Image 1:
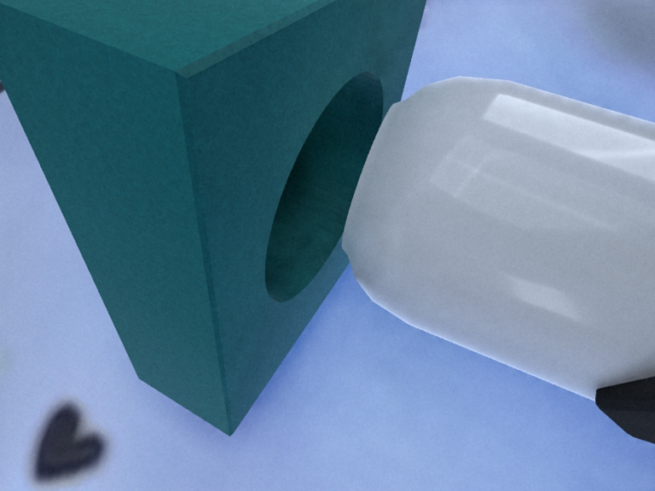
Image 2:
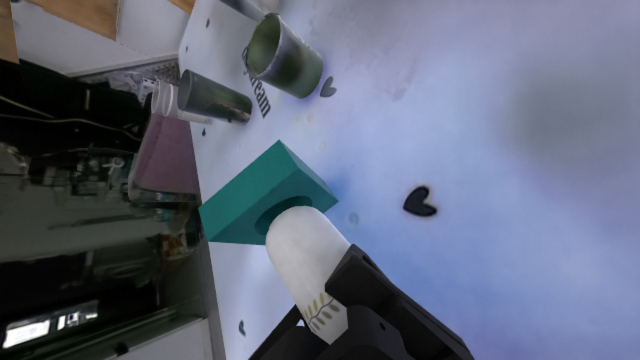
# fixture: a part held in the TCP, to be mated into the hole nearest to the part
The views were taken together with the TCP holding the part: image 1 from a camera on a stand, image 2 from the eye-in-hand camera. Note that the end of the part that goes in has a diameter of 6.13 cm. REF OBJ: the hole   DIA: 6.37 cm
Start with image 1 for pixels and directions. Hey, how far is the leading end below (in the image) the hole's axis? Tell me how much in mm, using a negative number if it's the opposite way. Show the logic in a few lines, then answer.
Leading end at (369, 178), hole at (331, 194)
Gap along the axis ≈ 8.4 mm
Pushed straight in, it lands at (339, 166)
Its miss has a component of 29.2 px up in the image
Scale that way ≈ 3.84 px/mm
Offset = 29.2 / 3.84 = 7.6 mm
=> -7.6
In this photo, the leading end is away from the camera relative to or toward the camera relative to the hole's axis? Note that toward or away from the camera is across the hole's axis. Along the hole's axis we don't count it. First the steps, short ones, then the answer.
Image 1: leading end at (369, 178), hole at (331, 194)
Image 2: leading end at (286, 220), hole at (285, 216)
Let g be the gap along the axis, d the offset away from image 1's camera, and s the offset downward in image 1
s ≈ -7.6 mm
In image 1 it looks 7.2 mm out along the axis: 0.96 g + 0.29 d + 0.01 s = 7.2
In image 2 it looks -0.4 mm across the axis (right is positive): 0.95 d - 0.31 s = -0.4
Solving: g = 8.5 mm, d = -2.9 mm
=> Toward
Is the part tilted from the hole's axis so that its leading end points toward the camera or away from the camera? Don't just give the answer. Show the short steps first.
If it were straight, the part would be seen about 77° from end-on
It's seen about 84° from end-on
Its back end leans 84 - 77 = 7° away from the camera, so its leading end points toward the camera
=> Toward
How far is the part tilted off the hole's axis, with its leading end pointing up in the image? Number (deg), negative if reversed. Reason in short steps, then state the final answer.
Leading end at (369, 178)
50 mm back along its center line: (567, 248)
If it were straight, that would be at (570, 261)
The difference has a component of 12.0 px up in the image
At about 4.42 px/mm, that's 12.0 / 4.42 = 2.7 mm
Its back end leans asin(2.7 / 50) = 3° that way, so its leading end points down in the image
=> -3
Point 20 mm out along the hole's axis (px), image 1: (400, 224)
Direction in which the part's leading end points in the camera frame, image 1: [-0.92, -0.35, 0.14]
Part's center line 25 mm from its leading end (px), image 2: (301, 240)
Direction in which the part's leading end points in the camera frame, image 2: [-0.61, -0.64, 0.47]
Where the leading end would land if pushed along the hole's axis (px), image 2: (283, 213)
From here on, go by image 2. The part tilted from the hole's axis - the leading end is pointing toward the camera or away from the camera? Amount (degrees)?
1° away
